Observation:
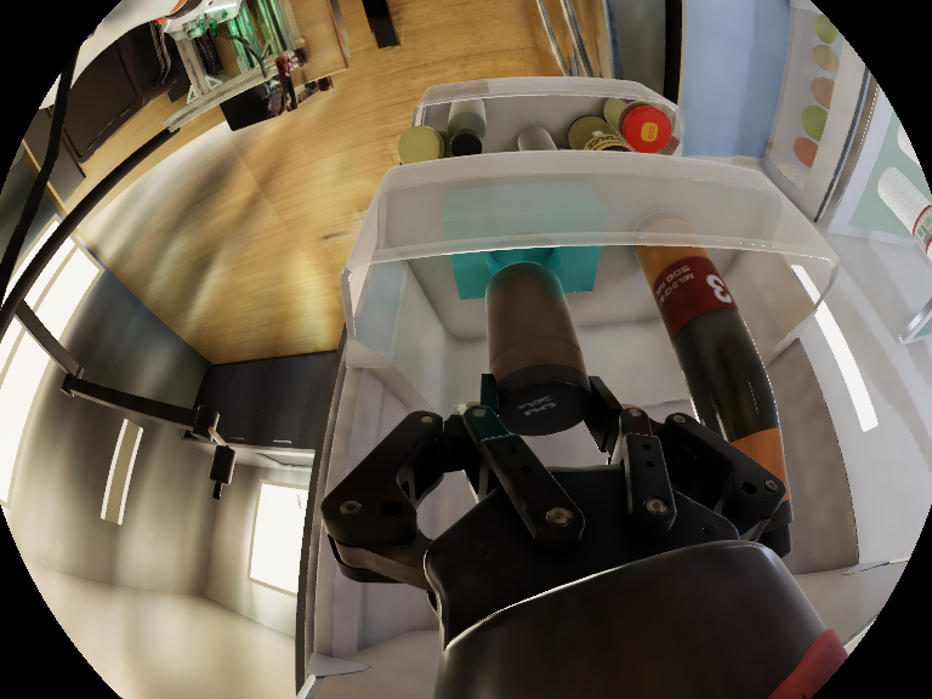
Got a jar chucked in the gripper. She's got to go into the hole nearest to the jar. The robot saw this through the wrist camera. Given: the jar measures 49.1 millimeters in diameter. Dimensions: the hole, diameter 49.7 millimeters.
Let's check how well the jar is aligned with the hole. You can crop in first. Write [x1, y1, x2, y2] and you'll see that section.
[370, 90, 720, 440]
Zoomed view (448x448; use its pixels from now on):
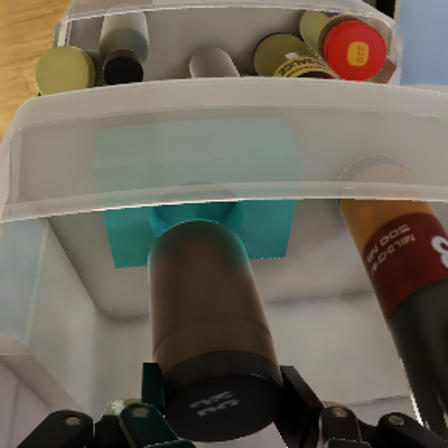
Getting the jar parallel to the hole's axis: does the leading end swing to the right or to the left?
Right
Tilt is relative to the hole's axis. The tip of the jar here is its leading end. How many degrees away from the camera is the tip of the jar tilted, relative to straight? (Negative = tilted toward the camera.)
8.9°
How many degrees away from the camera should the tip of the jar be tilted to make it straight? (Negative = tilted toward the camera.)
-8.9°
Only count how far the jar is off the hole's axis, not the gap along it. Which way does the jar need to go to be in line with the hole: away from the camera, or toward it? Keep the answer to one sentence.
It needs to go toward the camera.
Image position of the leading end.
[195, 256]
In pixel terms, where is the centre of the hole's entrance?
[197, 219]
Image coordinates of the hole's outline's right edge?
[244, 213]
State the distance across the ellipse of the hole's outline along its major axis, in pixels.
95 px
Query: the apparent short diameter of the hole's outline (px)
70 px
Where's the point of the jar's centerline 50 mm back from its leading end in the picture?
[209, 328]
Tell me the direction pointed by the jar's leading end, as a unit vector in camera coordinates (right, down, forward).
[0.01, -0.74, 0.68]
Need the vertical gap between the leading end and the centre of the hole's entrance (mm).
20.1 mm
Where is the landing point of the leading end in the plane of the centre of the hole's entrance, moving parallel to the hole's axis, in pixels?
[192, 229]
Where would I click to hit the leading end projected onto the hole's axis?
[201, 246]
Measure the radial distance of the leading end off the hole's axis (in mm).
7.4 mm
